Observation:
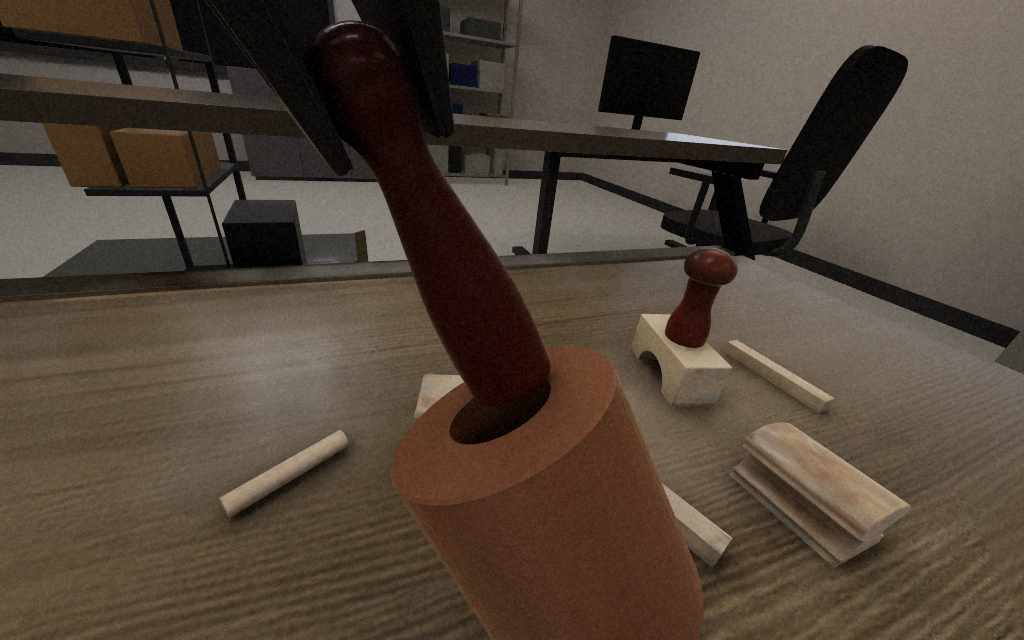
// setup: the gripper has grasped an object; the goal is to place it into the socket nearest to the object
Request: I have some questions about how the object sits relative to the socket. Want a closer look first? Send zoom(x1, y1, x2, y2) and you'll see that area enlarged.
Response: zoom(220, 0, 810, 590)
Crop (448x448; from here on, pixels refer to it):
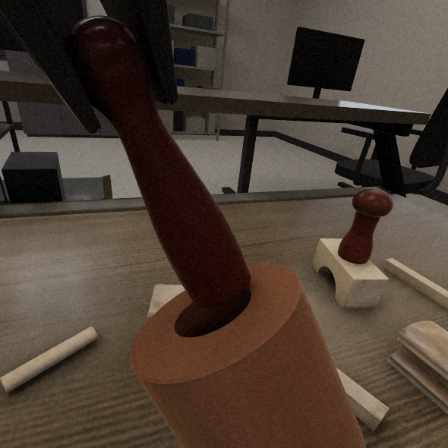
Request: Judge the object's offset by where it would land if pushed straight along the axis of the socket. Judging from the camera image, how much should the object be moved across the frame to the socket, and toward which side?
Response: 4.9 mm toward the left
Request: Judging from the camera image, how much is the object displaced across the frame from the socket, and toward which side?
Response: 4.9 mm toward the right
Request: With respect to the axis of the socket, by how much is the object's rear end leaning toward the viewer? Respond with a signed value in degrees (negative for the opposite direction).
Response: 0
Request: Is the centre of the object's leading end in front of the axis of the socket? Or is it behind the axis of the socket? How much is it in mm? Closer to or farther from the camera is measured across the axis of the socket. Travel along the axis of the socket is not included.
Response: Behind, 3.9 mm
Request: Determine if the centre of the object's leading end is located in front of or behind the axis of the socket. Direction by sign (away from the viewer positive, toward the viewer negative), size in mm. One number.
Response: 3.9
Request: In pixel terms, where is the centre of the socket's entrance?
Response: (212, 308)
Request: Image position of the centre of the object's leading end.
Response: (223, 290)
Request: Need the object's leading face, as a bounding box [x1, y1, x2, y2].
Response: [195, 273, 252, 310]
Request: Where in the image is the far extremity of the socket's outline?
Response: (206, 293)
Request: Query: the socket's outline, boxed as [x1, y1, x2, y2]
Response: [174, 285, 251, 337]
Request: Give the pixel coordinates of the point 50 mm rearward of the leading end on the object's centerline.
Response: (137, 117)
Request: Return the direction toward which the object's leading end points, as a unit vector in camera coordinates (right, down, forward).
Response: [0.42, 0.87, 0.25]
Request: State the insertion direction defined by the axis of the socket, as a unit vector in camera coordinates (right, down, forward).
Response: [0.41, 0.88, 0.25]
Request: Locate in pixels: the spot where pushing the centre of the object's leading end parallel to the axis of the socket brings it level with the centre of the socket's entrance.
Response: (225, 294)
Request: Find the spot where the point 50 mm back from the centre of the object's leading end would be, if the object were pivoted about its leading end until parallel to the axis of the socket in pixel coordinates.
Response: (138, 117)
